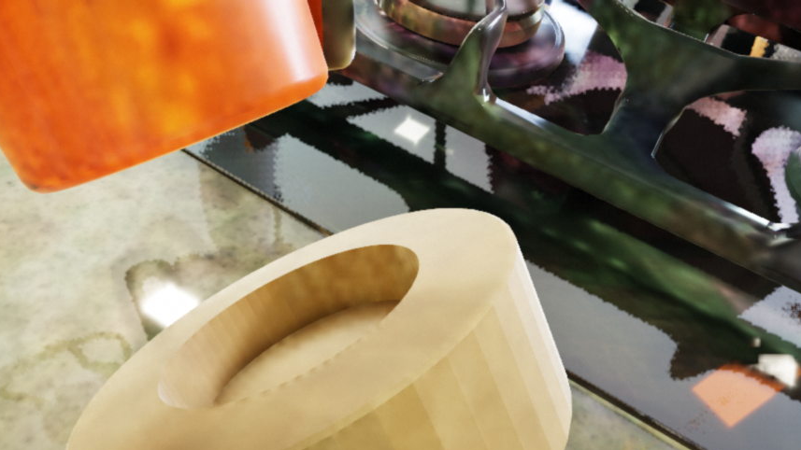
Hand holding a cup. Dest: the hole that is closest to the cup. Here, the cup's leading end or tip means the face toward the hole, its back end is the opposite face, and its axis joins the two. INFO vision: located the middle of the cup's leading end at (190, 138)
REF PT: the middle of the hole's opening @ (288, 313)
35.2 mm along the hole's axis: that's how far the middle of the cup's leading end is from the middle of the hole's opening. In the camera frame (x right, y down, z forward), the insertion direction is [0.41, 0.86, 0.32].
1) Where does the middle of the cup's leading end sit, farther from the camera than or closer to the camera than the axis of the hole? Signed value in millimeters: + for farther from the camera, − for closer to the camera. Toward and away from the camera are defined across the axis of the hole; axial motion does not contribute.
-0.3

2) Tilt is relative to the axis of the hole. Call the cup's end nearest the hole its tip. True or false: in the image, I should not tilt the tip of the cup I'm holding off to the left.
True

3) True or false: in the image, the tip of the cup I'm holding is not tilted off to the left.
False

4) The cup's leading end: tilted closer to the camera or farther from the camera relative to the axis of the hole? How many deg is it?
farther, 3°

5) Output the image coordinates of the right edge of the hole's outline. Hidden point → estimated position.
(408, 248)

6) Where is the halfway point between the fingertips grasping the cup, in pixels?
(143, 95)

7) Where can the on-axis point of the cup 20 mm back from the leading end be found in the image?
(133, 13)

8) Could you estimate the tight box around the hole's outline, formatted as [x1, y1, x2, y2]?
[158, 244, 418, 408]

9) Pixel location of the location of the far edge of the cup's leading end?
(188, 134)

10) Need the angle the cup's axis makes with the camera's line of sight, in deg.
88°

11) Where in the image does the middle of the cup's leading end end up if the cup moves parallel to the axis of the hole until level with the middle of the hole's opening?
(286, 315)
